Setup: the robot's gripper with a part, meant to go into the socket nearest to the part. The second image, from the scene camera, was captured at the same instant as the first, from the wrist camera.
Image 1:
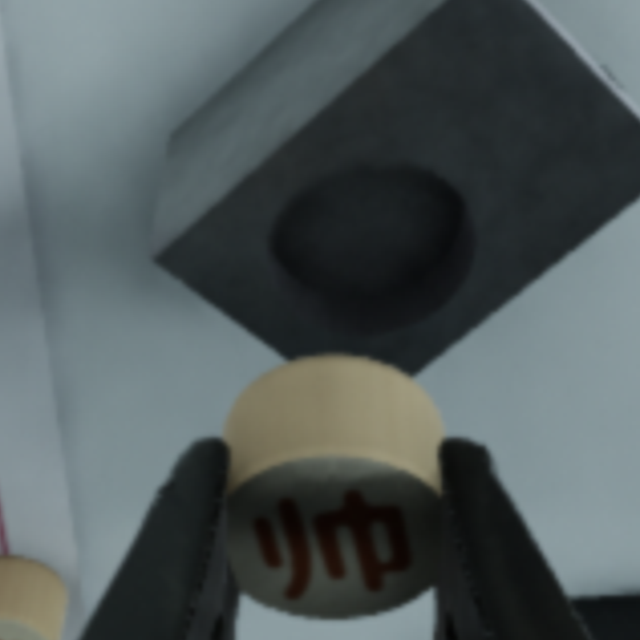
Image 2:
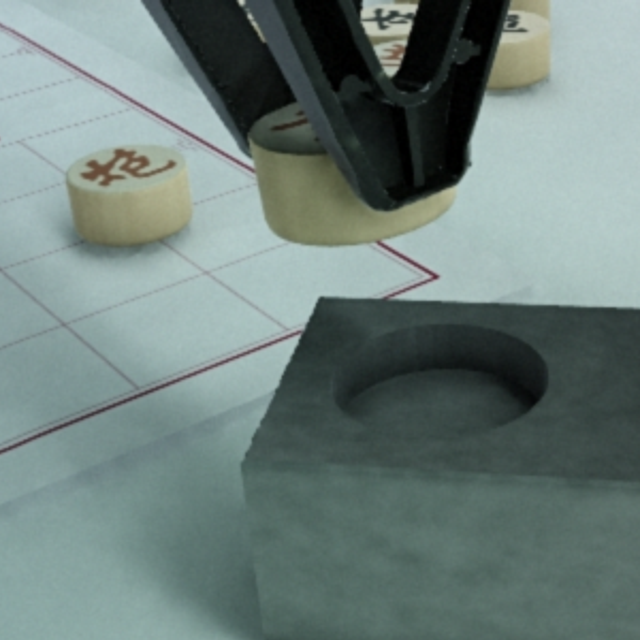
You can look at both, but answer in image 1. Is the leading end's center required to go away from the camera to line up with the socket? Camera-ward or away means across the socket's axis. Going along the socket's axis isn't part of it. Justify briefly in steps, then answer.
Image 1: leading end at [333, 432], socket at [372, 251]
Image 2: leading end at [362, 209], socket at [439, 377]
Let g be the gap along the axis, d the offset away from image 1's camera, and s the offset to the right in image 1
s ≈ -8.2 mm
In image 1 it looks 18.0 mm out along the axis: 0.63 g + 0.77 d + 0.04 s = 18.0
In image 2 it looks 22.0 mm out along the axis: 0.85 g - 0.36 d - 0.38 s = 22.0
Solving: g = 24.0 mm, d = 4.2 mm
=> No

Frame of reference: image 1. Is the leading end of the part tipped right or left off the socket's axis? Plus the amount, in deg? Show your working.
Leading end at [333, 432]
10 mm back along its center line: [333, 519]
If it were straight, that would be at [342, 516]
The difference has a component of 9.3 px left
At about 9.89 px/mm, that's 9.3 / 9.89 = 0.9 mm
Its back end leans asin(0.9 / 10) = 5° that way, so its leading end points right
=> 5° right
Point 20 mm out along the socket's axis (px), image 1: [395, 364]
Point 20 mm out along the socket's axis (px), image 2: [431, 243]
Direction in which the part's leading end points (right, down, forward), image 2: [0.15, 0.87, 0.48]
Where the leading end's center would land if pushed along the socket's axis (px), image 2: [374, 369]
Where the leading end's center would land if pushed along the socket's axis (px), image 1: [317, 285]
